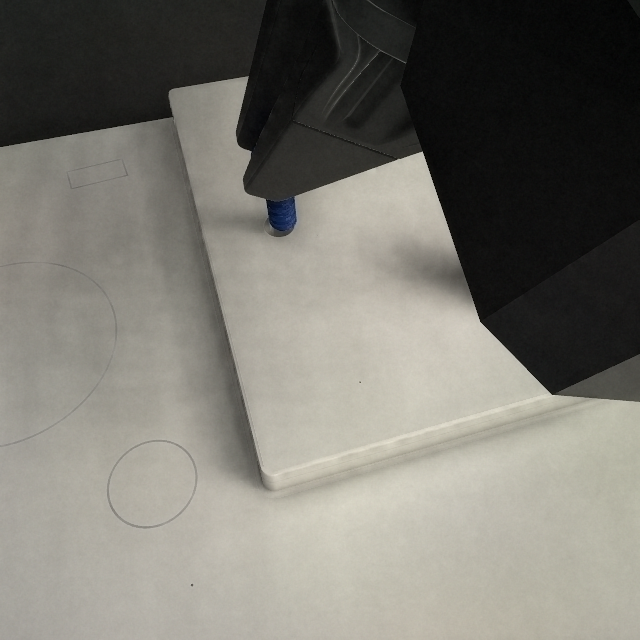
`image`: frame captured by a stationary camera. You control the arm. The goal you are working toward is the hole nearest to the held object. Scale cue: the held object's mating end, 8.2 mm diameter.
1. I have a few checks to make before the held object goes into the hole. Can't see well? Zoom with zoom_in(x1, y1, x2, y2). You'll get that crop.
zoom_in(220, 190, 320, 290)
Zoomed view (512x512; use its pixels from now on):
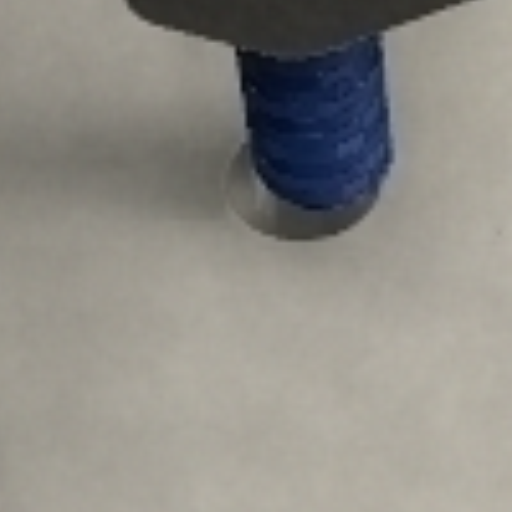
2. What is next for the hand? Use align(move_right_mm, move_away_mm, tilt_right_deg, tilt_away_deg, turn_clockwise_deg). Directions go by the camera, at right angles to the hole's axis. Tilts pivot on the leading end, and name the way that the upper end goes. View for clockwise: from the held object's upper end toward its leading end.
align(-1.3, 1.2, 3, 5, 0)
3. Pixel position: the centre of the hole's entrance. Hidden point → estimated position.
(302, 180)
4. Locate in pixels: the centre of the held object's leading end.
(323, 157)
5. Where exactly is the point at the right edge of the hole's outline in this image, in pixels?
(378, 176)
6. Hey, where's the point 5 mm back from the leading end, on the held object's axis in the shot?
(316, 104)
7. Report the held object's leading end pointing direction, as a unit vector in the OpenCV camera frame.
[0.02, 0.45, 0.89]
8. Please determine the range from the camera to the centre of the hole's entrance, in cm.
18.0 cm
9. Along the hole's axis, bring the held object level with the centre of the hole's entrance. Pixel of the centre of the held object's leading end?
(325, 193)
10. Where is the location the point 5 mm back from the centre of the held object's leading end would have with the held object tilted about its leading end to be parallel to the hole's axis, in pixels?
(319, 98)
